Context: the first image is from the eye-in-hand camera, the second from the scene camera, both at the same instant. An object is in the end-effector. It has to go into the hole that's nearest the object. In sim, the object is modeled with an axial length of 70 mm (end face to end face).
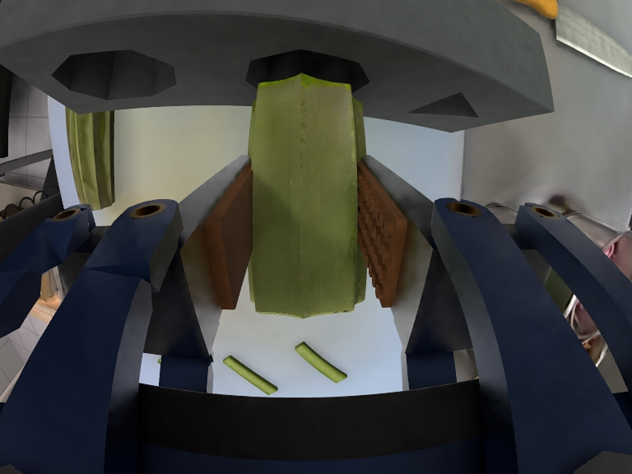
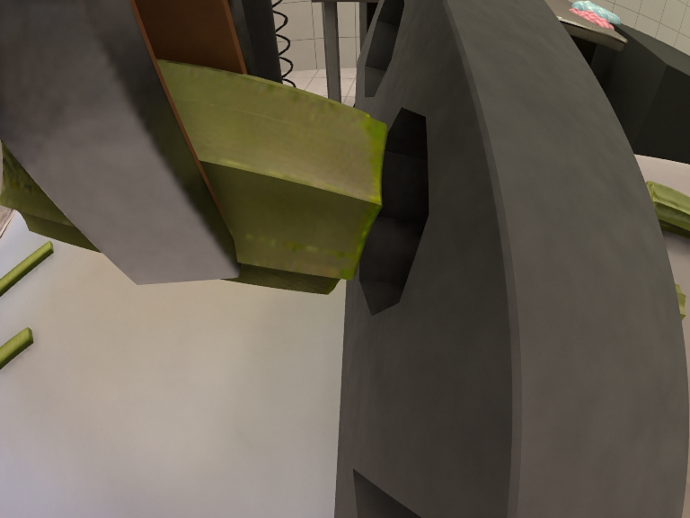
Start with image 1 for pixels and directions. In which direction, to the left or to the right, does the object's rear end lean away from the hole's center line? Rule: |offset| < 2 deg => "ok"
ok

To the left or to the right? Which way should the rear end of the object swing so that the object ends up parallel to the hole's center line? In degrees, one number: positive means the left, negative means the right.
+0.1

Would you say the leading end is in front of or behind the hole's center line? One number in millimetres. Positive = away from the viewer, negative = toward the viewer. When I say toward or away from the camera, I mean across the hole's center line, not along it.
-0.1

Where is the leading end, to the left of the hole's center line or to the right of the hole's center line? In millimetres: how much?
0.0 mm

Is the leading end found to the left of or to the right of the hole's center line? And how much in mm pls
0.0 mm

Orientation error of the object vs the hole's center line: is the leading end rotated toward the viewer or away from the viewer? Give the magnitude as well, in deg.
Away, 6.7 deg

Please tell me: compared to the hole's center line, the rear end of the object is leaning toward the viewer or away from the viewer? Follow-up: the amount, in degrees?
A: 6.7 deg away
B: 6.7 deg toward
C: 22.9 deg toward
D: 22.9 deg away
B
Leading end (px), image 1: (304, 99)
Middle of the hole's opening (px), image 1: (304, 79)
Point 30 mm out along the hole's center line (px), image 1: (304, 160)
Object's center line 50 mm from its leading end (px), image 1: (304, 242)
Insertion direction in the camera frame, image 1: [0.00, -0.99, -0.12]
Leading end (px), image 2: (352, 202)
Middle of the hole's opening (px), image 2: (386, 209)
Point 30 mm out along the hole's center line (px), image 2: (247, 187)
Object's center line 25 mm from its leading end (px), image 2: (235, 174)
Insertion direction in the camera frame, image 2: [0.97, 0.13, 0.20]
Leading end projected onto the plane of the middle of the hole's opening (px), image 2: (386, 208)
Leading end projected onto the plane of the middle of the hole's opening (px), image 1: (304, 79)
